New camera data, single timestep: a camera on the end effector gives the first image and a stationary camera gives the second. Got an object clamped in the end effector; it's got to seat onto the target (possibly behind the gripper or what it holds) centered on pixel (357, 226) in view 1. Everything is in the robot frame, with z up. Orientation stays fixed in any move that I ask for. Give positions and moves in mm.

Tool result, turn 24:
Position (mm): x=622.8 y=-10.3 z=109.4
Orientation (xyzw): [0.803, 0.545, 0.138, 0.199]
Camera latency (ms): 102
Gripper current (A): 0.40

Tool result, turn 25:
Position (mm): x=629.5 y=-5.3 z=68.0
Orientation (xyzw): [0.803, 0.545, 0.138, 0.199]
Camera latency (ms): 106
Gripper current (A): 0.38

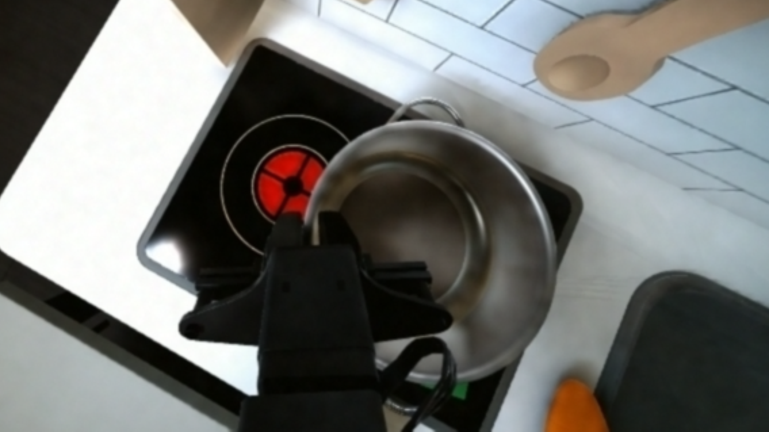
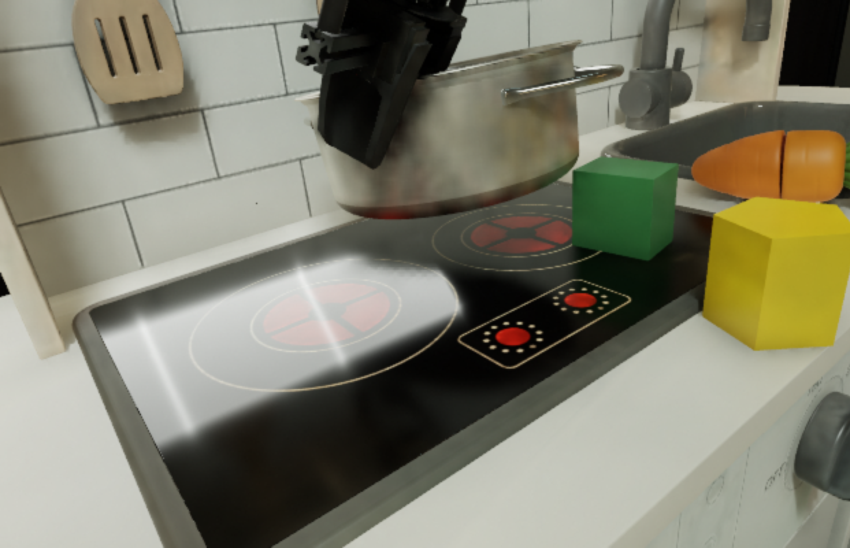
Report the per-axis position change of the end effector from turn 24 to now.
x=6.7 y=5.0 z=-41.4

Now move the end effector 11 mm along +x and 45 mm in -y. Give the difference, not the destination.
x=11.0 y=-45.0 z=0.0
